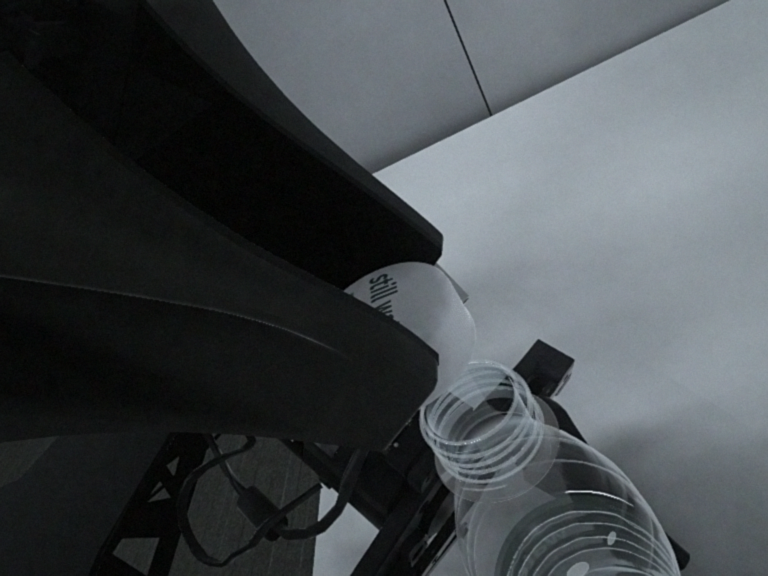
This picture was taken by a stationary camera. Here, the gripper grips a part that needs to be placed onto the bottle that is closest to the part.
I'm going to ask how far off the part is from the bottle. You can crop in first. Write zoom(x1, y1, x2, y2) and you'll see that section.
zoom(270, 206, 640, 576)
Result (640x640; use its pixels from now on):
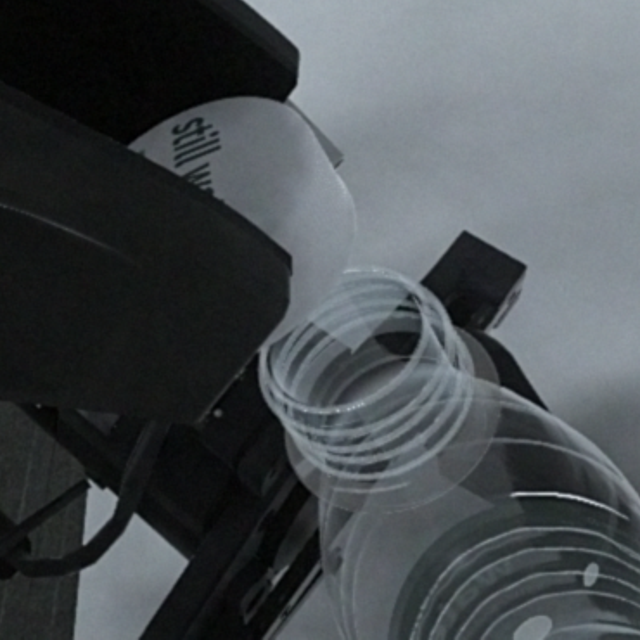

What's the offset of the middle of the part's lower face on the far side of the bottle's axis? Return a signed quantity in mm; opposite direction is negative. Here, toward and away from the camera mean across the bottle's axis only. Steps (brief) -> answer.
Bottom at (230, 258), bottle at (341, 333)
Gap along the axis ≈ 25.2 mm
Pushed straight on, it lands at (315, 383)
Its miss has a component of 28.2 px towards the camera
Scale that way ≈ 5.67 px/mm
Offset = 28.2 / 5.67 = 5.0 mm
Answer: -5.0
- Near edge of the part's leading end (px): (279, 340)
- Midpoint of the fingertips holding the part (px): (242, 208)
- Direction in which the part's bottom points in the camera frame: [0.47, 0.72, 0.52]
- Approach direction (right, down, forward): [0.46, 0.72, 0.53]
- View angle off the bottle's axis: 44 degrees
